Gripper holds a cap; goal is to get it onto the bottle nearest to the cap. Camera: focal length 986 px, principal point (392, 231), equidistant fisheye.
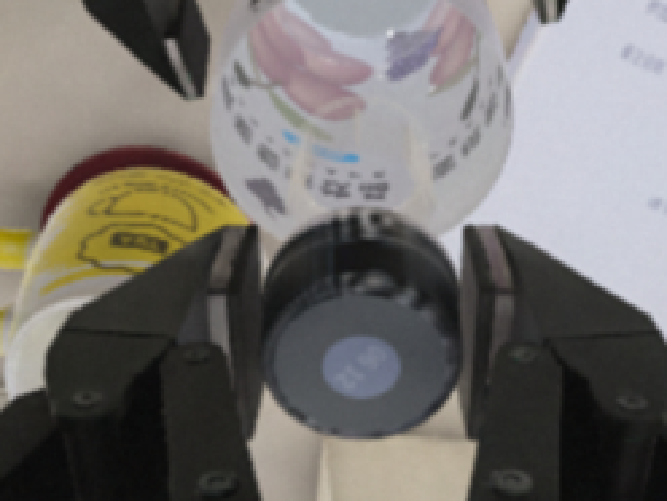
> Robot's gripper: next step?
Shift the cap 5.1 mm closer to the camera. Then guide it straight on.

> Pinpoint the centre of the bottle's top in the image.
(360, 211)

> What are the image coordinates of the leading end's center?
(360, 291)

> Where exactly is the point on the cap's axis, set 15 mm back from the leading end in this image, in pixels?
(360, 346)

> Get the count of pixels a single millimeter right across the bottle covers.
5.7

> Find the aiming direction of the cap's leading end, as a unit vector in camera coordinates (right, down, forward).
[-0.03, -0.49, 0.87]

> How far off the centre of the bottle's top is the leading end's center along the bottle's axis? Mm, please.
17.5 mm

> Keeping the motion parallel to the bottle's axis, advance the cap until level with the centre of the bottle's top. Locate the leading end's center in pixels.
(360, 237)

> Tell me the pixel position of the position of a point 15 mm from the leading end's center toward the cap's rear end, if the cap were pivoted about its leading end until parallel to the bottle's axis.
(361, 347)

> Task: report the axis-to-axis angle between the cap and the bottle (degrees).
1
